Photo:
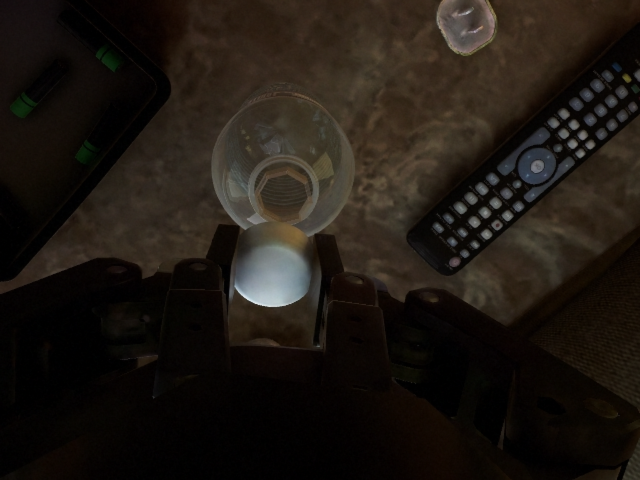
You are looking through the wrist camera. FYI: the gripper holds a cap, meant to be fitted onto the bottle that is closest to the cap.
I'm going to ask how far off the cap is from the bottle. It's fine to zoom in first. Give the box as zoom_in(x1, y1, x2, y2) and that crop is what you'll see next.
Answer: zoom_in(140, 140, 350, 350)
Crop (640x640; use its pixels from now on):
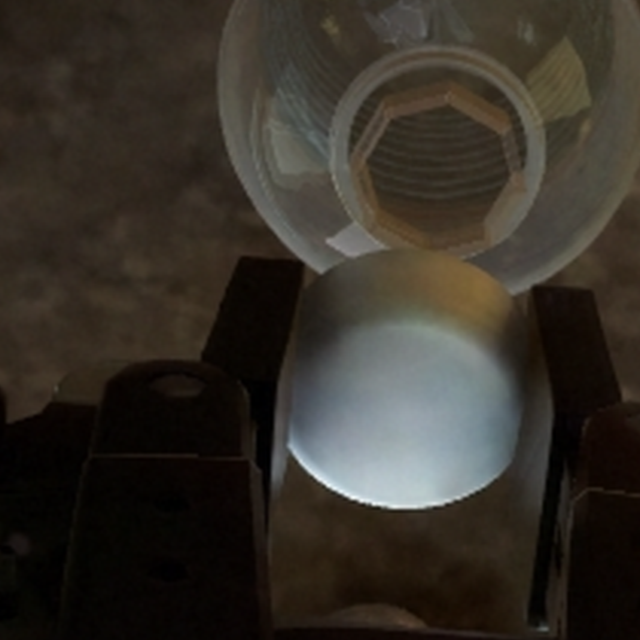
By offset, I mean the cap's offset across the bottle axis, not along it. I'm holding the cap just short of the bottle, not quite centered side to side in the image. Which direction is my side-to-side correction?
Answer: Rightward.
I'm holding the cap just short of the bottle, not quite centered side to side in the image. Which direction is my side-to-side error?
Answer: Leftward.
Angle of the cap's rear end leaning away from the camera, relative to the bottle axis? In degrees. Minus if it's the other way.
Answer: +14
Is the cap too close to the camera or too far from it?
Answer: Too far
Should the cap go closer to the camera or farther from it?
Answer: Closer
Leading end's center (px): (407, 354)
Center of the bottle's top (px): (438, 180)
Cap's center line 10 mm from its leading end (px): (404, 410)
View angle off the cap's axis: 35 degrees
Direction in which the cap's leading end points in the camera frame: [-0.03, -0.54, 0.84]
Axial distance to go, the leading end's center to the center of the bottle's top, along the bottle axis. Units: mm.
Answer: Hard to tell from nearly end-on: roughly 27 to 49 mm. A look from the side would help.
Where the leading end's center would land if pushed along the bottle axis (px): (411, 268)
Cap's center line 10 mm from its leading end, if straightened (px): (406, 389)
